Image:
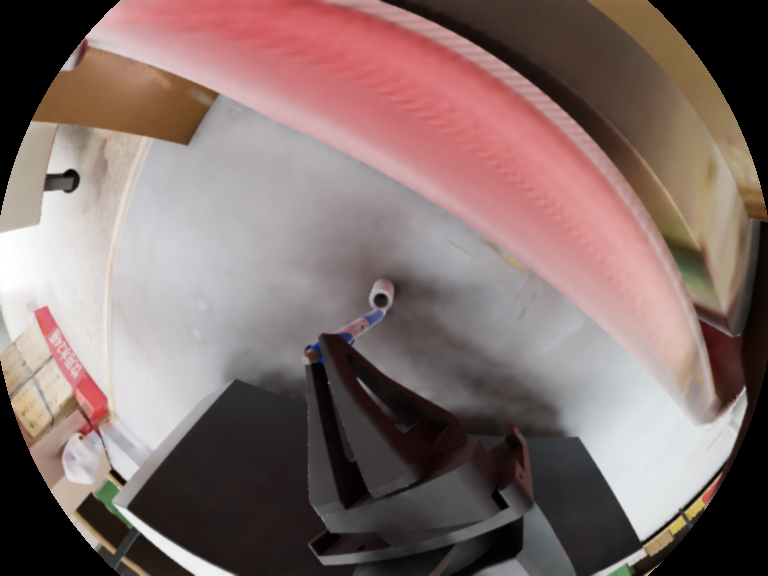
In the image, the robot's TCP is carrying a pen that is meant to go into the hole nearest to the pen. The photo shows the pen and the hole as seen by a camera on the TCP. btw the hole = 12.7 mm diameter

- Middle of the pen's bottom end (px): (384, 310)
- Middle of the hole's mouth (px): (380, 300)
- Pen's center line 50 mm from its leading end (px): (367, 321)
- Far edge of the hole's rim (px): (379, 306)
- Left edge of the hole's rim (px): (373, 298)
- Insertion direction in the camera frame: [0.06, -0.26, 0.96]
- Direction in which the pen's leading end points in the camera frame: [0.25, -0.08, 0.97]
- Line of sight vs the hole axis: 18.4°
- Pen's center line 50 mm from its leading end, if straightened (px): (379, 334)
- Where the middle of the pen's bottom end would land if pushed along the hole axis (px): (384, 309)

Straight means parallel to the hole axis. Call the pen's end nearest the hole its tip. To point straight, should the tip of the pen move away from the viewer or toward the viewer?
toward

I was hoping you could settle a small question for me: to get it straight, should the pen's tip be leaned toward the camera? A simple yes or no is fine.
Yes

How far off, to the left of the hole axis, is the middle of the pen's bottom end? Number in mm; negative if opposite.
-4.9

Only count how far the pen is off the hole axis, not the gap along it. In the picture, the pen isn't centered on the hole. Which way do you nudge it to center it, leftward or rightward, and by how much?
Leftward, 4.9 mm

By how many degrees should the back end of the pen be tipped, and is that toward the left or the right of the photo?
12.7°, toward the right.

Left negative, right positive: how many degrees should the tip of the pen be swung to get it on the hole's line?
-12.7°

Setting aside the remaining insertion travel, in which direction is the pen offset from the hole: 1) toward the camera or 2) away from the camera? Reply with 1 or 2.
2

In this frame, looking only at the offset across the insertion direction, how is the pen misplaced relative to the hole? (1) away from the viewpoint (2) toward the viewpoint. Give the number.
1
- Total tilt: 15.0°
